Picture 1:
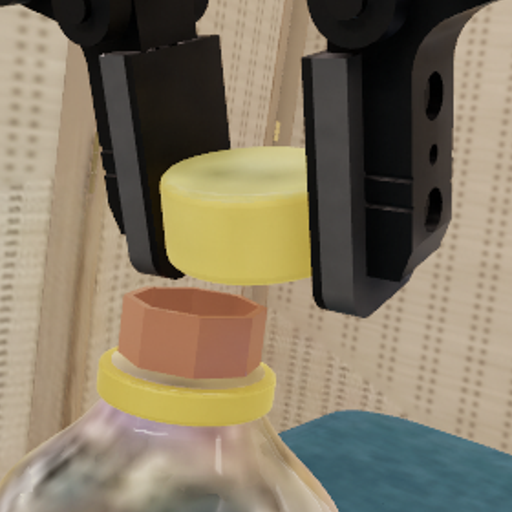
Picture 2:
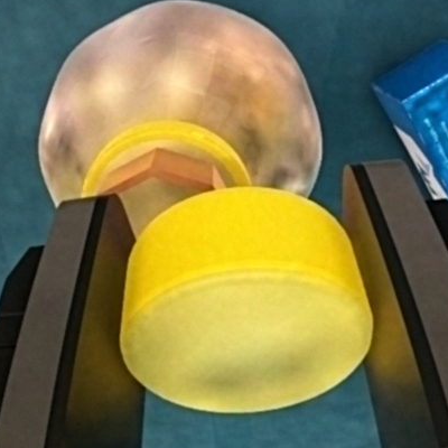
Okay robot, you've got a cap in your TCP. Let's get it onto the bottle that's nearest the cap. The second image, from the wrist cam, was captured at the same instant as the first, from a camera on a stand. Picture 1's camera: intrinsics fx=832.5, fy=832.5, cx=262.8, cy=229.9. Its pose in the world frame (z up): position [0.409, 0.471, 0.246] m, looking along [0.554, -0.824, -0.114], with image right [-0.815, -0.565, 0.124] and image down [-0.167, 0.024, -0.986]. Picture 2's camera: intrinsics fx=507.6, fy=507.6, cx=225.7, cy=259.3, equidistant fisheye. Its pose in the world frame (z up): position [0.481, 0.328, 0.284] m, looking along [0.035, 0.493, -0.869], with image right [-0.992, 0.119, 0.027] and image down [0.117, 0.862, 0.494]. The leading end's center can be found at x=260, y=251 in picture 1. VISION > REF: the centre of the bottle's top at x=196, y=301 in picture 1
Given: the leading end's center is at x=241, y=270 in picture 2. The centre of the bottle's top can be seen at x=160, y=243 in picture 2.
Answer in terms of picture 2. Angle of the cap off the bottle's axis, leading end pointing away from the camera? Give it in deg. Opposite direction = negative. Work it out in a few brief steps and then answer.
If it were straight, the cap would be seen about 31° from end-on
It's seen about 48° from end-on
Its back end leans 48 - 31 = 17° further from the camera, so its leading end points nearer to the camera
Answer: -17

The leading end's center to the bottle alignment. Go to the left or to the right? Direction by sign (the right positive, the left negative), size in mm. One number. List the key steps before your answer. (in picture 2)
Leading end at x=241, y=270, bottle at x=160, y=243
Gap along the axis ≈ 10.6 mm
Pushed straight on, it lands at x=237, y=234
Its miss has a component of 76.1 px to the right
Scale that way ≈ 6.68 px/mm
Offset = 76.1 / 6.68 = 11.4 mm
Answer: -11.4

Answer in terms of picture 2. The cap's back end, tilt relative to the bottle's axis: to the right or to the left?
right

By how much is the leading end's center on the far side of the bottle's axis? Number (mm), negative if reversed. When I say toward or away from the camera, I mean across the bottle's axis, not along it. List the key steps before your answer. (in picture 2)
Picture 2: leading end at x=241, y=270, bottle at x=160, y=243
Picture 1: leading end at x=260, y=251, bottle at x=196, y=301
Let g be the gap along the axis, d the offset away from picture 2's camera, and s the offset to the right in picture 2
s ≈ 11.4 mm
In picture 2 it looks 1.6 mm out along the axis: 0.47 g + 0.87 d - 0.14 s = 1.6
In picture 1 it looks 8.9 mm out along the axis: 0.98 g - 0.14 d - 0.15 s = 8.9
Solving: g = 10.5 mm, d = -2.0 mm
Answer: -2.0
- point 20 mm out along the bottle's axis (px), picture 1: x=210, y=182
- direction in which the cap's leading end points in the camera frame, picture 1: [0.05, 0.94, 0.34]
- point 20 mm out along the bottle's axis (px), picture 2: x=146, y=323
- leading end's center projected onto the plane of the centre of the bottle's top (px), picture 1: x=251, y=316

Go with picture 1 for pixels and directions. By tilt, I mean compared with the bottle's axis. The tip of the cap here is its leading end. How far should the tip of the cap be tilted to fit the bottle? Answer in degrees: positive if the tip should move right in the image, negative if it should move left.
-10°

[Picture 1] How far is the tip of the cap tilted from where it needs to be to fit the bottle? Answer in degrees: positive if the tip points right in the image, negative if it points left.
+10°
